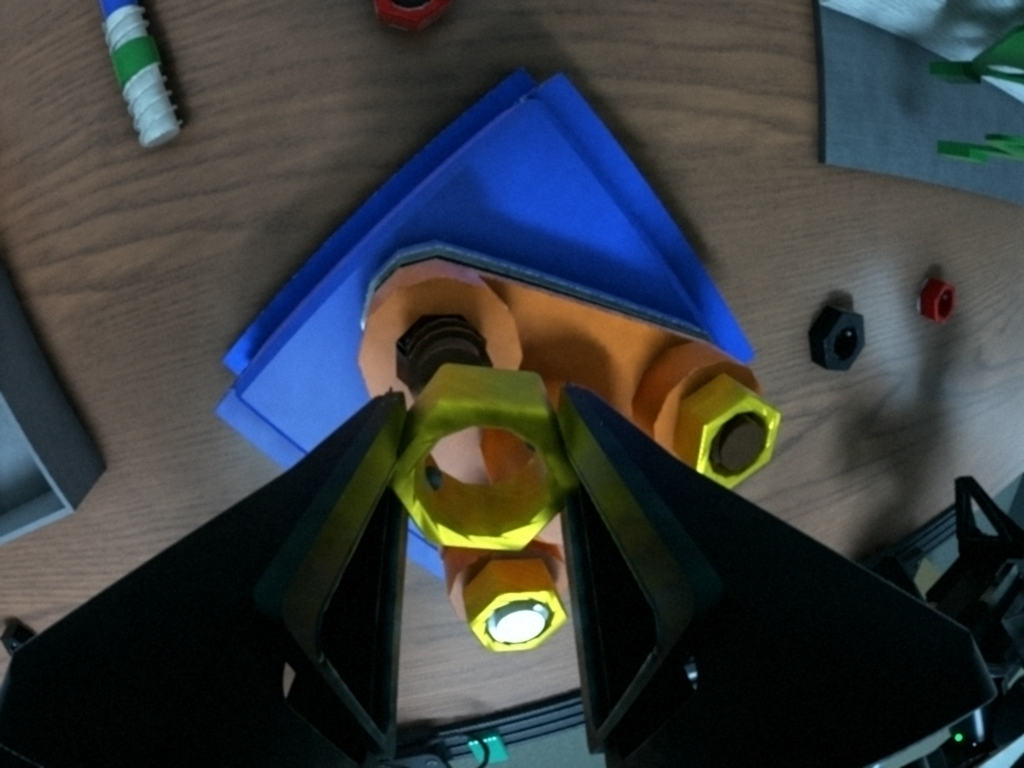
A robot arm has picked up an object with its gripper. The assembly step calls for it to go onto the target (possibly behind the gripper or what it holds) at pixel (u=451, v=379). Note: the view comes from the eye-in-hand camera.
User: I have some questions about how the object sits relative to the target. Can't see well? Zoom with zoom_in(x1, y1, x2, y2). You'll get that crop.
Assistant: zoom_in(360, 250, 660, 550)
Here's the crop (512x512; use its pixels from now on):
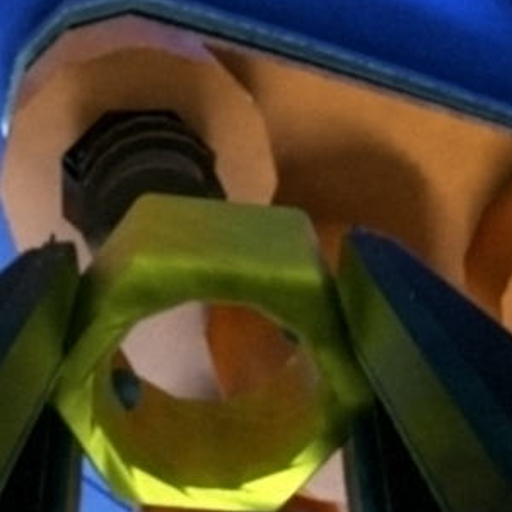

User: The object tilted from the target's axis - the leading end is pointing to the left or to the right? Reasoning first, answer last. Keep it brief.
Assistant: Leading end at (208, 319)
10 mm back along its center line: (209, 367)
If it were straight, that would be at (224, 365)
The difference has a component of 14.5 px to the left
At about 9.61 px/mm, that's 14.5 / 9.61 = 1.5 mm
Its rear end leans asin(1.5 / 10) = 9° that way, so its leading end points to the right
Final answer: Right

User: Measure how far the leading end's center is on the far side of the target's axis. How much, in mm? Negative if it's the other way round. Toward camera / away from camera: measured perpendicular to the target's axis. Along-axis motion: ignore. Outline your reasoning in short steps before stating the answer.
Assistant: Leading end at (208, 319), target at (155, 221)
Gap along the axis ≈ 20.4 mm
Pushed straight on, it lands at (184, 246)
Its miss has a component of 32.1 px further from the camera
Scale that way ≈ 6.84 px/mm
Offset = 32.1 / 6.84 = 4.7 mm
Final answer: 4.7

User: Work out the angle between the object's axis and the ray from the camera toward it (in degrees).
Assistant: 30 degrees
